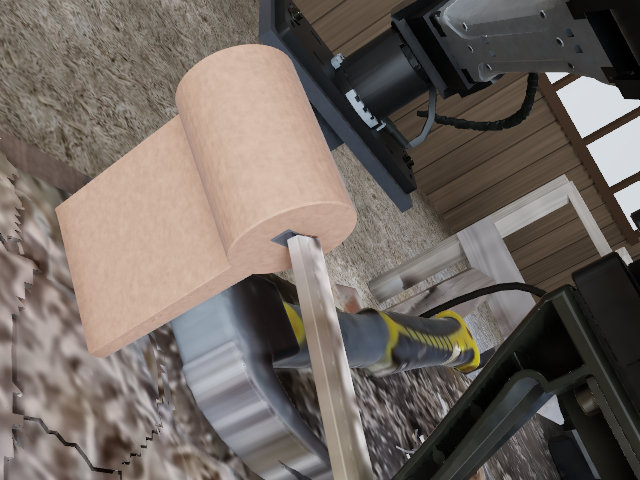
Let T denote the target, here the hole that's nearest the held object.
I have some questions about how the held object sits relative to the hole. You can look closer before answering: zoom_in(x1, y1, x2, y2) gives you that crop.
zoom_in(210, 190, 380, 360)
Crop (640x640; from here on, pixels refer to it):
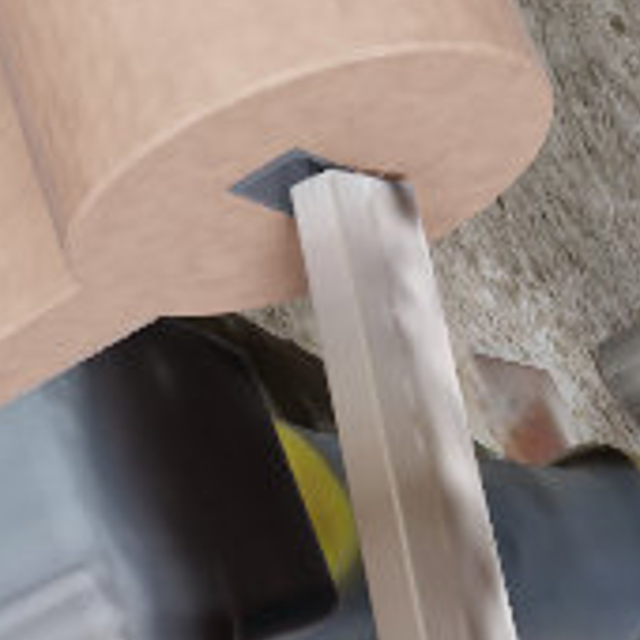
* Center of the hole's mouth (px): (315, 191)
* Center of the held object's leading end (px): (351, 180)
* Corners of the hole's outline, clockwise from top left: (240, 190), (299, 154), (387, 192), (330, 226)
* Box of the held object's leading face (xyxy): [285, 158, 415, 200]
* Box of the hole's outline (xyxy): [240, 154, 387, 226]
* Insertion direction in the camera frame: [-0.34, -0.85, 0.40]
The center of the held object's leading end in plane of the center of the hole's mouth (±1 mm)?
Yes
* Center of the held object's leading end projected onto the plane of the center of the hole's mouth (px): (349, 174)
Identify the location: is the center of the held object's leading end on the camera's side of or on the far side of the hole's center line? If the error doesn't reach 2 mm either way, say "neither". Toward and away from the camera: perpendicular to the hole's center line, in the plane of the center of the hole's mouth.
neither
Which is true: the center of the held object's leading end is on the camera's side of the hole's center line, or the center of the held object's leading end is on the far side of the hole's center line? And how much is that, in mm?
0.8 mm to the camera's side
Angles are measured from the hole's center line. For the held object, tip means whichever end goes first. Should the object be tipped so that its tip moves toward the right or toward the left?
Its tip should move toward the left.
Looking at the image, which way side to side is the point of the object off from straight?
Right
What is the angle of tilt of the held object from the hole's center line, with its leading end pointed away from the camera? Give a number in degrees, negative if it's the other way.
-5
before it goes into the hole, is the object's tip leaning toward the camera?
yes
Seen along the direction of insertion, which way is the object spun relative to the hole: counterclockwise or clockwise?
It's spun counterclockwise.
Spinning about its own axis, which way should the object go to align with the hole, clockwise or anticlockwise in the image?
It should go clockwise.
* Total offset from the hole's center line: 2.8 mm
